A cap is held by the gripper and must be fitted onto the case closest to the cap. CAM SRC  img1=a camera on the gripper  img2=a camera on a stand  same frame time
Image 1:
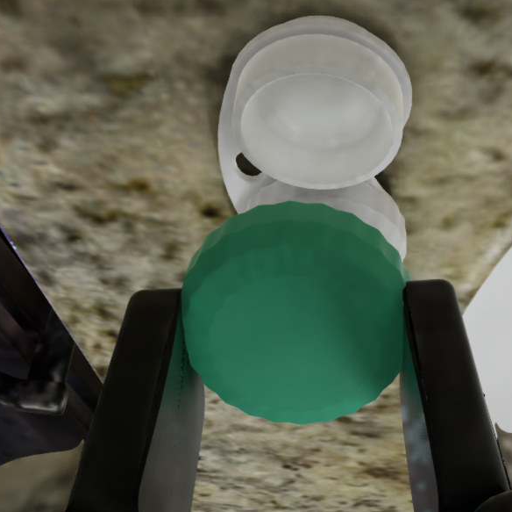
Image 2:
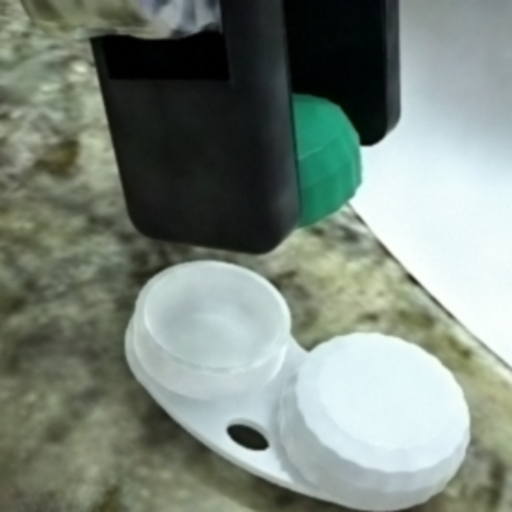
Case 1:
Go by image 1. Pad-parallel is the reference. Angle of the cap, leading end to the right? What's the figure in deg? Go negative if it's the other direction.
3
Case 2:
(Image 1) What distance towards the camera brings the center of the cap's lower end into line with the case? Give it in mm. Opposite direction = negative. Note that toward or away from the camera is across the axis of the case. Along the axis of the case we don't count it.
4.1
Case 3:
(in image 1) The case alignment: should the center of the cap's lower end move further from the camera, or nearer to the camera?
nearer
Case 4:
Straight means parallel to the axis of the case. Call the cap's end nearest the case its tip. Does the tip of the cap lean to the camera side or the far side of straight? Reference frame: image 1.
It leans to the far side, by 22°.
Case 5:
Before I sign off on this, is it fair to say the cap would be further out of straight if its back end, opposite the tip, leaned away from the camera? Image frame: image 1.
No
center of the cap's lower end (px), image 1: (299, 301)
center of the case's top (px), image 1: (316, 133)
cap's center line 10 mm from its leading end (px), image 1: (293, 346)
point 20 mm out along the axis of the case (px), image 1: (306, 232)
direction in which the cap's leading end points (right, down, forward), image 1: [0.02, -0.50, 0.87]
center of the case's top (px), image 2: (214, 313)
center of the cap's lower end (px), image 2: (254, 190)
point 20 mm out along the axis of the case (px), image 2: (226, 224)
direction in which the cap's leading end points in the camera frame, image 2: [0.15, 0.79, 0.59]
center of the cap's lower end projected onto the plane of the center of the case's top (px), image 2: (232, 325)
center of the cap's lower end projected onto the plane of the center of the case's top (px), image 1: (314, 151)
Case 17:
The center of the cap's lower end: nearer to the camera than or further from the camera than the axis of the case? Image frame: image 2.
nearer
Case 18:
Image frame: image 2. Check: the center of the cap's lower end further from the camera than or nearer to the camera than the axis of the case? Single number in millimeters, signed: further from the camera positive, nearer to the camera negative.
-2.3
